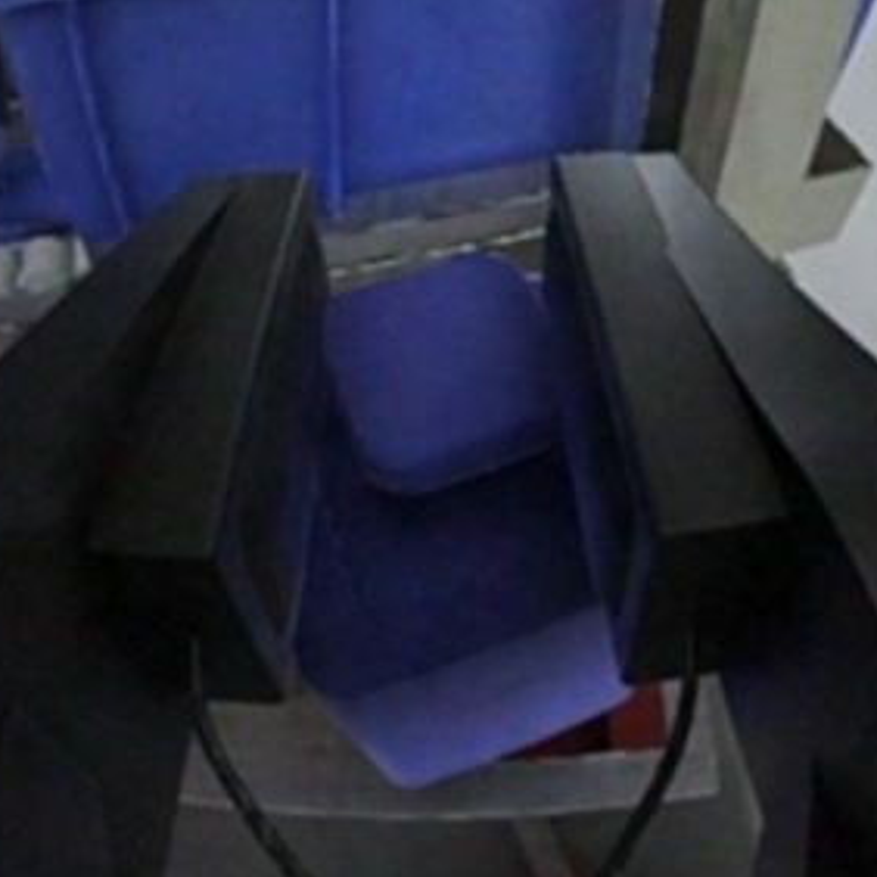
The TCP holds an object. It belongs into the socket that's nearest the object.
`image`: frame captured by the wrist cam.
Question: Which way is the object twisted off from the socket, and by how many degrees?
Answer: Counterclockwise, 21.2°
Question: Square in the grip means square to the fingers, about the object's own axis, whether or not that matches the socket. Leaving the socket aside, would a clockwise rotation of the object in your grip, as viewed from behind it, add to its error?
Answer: No
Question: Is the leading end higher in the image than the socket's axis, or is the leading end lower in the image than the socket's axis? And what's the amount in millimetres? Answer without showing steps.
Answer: 1 mm lower
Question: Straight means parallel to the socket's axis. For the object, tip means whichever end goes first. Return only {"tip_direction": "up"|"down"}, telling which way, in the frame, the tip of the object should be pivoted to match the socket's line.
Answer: {"tip_direction": "up"}
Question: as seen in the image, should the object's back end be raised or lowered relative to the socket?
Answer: it should be lowered.
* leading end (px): (471, 644)
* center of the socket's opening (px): (525, 642)
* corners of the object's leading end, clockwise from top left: (315, 584), (535, 506), (640, 694), (396, 795)
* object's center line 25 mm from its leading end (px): (466, 596)
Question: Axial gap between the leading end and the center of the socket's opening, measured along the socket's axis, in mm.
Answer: Can't tell exactly when looking along the axis: roughly 0 to 8 mm. A look from the side would help.
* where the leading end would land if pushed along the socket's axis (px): (472, 648)
